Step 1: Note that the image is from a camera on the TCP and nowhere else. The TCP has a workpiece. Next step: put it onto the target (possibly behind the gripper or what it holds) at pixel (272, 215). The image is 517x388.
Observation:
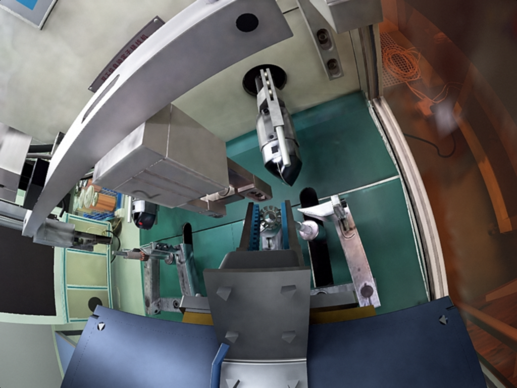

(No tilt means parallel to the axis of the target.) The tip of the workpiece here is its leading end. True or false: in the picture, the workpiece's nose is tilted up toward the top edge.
False
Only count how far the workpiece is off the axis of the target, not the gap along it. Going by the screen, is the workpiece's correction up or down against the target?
The correction is up on the screen.
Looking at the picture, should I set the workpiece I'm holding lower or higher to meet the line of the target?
higher
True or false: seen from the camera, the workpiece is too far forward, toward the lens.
True
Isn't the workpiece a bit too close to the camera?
Yes
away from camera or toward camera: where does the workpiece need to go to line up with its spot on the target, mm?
away from camera, 2 mm
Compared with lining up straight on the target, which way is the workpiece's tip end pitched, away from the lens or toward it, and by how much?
Away from the lens, 21°
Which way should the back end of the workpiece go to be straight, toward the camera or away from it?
Away from the camera, by 21°.
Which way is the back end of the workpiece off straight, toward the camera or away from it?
Toward the camera, by 21°.
